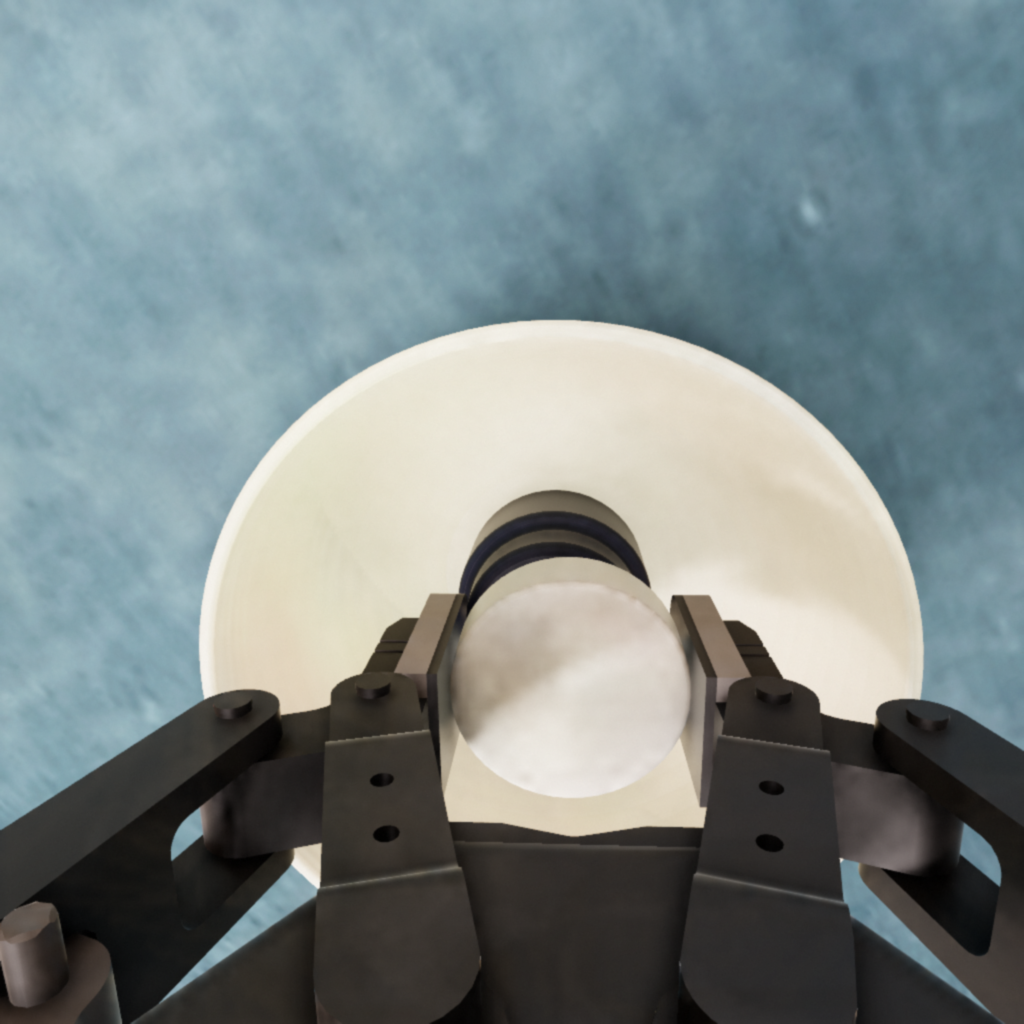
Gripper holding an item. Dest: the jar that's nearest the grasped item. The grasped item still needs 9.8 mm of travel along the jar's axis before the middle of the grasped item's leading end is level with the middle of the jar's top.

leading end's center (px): (569, 661)
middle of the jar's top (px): (553, 630)
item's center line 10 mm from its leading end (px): (569, 687)
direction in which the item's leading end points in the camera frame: [0.06, -0.27, 0.96]
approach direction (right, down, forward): [0.06, -0.28, 0.96]
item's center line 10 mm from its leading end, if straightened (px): (569, 688)
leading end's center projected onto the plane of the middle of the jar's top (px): (568, 638)
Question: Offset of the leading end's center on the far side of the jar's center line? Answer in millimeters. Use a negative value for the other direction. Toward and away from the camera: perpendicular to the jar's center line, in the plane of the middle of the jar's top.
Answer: 1
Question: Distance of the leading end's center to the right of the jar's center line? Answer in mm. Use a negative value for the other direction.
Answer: 3
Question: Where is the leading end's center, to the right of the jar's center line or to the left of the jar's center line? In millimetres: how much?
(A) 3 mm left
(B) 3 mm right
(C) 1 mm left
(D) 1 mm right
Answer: B
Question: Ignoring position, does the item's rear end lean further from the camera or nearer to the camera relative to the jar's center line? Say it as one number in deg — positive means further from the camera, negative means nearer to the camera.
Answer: 0
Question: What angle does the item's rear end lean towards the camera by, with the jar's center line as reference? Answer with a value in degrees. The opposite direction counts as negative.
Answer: 0
